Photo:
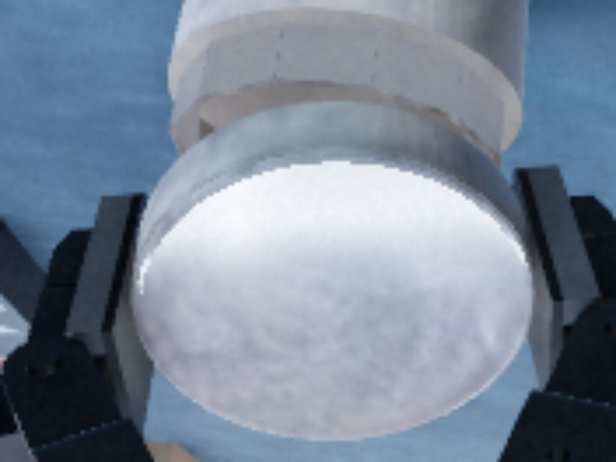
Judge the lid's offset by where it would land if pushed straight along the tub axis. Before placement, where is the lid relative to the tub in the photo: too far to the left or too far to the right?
It's too far to the right.
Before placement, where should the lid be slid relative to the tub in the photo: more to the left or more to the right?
It should be slid more to the left.
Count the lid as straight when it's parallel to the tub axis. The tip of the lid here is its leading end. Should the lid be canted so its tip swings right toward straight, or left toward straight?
Right
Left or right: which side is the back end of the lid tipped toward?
Right
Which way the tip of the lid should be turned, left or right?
It should be turned to the right.
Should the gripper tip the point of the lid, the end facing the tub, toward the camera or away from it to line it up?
Toward the camera
